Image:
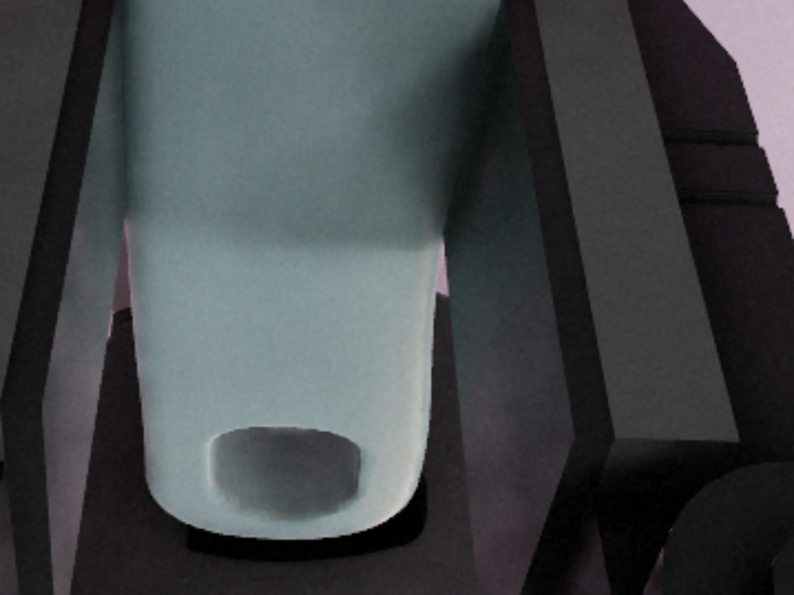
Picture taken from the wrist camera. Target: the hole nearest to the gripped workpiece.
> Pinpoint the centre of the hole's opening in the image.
(296, 506)

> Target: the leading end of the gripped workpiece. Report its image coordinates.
(286, 498)

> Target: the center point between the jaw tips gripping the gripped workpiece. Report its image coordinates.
(297, 77)

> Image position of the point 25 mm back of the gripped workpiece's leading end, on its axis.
(286, 364)

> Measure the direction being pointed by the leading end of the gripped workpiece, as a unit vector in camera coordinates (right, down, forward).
[-0.02, 0.67, 0.74]

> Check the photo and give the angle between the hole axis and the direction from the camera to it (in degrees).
10

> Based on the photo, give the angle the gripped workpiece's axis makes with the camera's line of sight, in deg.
22

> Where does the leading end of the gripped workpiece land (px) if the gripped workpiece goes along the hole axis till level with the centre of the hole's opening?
(290, 512)

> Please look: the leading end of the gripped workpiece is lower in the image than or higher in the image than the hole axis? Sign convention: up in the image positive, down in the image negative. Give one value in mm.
-0.5

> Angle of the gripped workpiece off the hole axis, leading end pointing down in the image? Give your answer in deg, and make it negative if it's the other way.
12

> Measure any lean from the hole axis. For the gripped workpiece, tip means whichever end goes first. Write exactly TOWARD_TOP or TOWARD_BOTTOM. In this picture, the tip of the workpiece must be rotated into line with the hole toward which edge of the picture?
TOWARD_TOP

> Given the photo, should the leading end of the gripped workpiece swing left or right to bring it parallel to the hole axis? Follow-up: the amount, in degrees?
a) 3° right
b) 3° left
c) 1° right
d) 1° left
a

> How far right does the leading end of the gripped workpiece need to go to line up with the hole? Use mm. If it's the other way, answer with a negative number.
0.5

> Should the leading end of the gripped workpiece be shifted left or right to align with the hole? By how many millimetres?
0.5 mm right

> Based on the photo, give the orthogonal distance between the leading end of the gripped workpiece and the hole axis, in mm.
0.7
